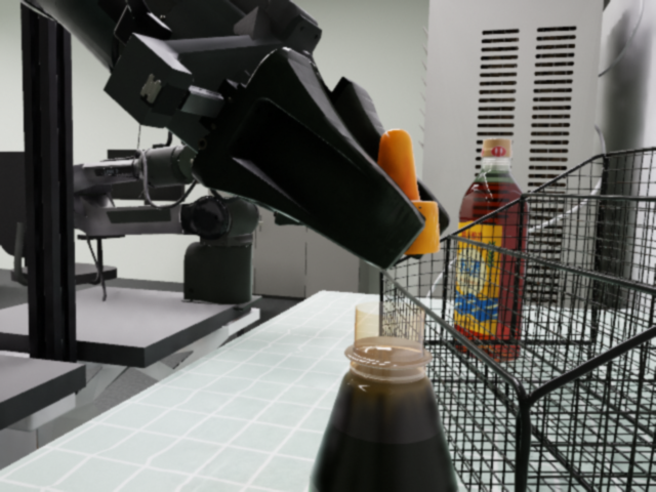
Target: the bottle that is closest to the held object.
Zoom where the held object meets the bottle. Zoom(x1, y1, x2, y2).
zoom(220, 70, 560, 410)
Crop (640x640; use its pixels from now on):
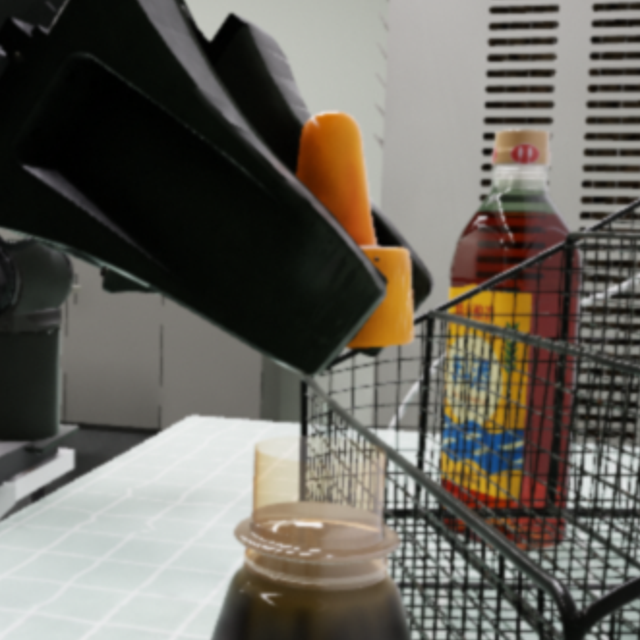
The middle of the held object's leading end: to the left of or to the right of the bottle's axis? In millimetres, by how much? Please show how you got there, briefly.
Bottom at [332, 341], bottle at [317, 518]
Gap along the axis ≈ 34.2 mm
Pushed straight on, it lands at [325, 512]
Its miss has a component of 8.1 px to the right
Scale that way ≈ 5.13 px/mm
Offset = 8.1 / 5.13 = 1.6 mm
So: Right, 1.6 mm
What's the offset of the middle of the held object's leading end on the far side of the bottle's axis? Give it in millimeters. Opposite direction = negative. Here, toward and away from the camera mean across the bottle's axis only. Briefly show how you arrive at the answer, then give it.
Bottom at [332, 341], bottle at [317, 518]
Gap along the axis ≈ 34.2 mm
Pushed straight on, it lands at [325, 512]
Its miss has a component of 7.0 px further from the camera
Scale that way ≈ 1.36 px/mm
Offset = 7.0 / 1.36 = 5.1 mm
So: 5.1
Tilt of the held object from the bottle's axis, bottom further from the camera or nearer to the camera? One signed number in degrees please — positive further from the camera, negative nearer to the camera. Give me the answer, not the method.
-1
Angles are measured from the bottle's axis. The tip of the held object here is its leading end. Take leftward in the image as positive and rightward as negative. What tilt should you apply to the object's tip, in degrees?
3°
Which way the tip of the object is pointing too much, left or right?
It points too much to the right.
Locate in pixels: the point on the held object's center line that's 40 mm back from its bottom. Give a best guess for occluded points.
[331, 135]
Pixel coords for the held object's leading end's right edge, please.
[414, 341]
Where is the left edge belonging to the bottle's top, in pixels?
[250, 514]
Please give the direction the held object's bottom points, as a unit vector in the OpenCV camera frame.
[0.01, 1.00, 0.06]
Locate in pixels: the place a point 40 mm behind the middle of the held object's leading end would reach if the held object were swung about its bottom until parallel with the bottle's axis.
[340, 135]
